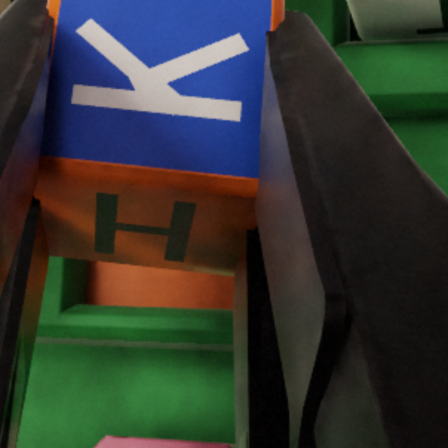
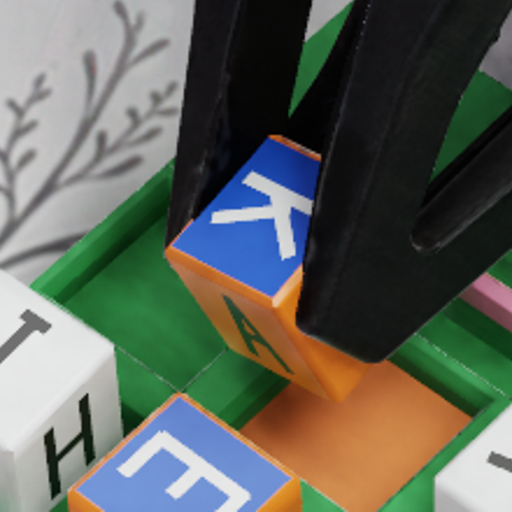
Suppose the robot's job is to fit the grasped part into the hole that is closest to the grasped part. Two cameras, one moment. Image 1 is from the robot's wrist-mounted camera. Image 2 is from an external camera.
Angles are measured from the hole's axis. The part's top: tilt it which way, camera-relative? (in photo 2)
Toward the camera.

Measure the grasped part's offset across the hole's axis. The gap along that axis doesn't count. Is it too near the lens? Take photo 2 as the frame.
No

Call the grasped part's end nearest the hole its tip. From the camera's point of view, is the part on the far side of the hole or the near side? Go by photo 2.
The far side

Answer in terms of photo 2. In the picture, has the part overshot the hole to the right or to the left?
It has overshot to the left.

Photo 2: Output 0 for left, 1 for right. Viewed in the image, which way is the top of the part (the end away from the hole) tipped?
0

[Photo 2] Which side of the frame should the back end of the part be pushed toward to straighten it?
Right

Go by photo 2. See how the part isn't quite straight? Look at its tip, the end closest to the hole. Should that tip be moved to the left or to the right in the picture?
Left
